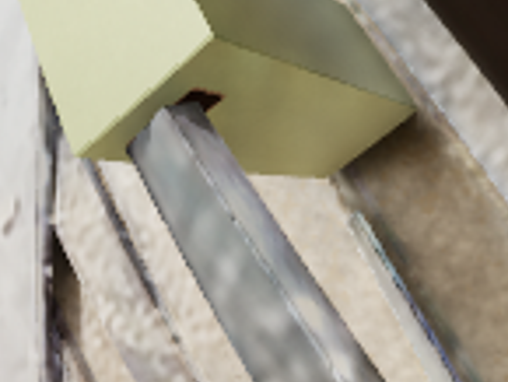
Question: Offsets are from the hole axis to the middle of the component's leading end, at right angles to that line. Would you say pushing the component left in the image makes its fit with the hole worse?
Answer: Yes

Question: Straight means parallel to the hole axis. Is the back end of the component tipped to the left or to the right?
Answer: right

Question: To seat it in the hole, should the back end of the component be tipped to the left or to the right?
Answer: left

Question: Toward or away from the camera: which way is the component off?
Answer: Toward the camera

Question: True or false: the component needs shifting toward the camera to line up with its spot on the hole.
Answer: False

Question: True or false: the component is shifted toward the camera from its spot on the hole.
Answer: True

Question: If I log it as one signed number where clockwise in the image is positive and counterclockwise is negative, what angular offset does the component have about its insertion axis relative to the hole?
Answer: -16°

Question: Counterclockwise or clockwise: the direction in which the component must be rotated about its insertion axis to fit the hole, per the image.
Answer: clockwise

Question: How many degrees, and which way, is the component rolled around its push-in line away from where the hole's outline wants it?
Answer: 16° counterclockwise.
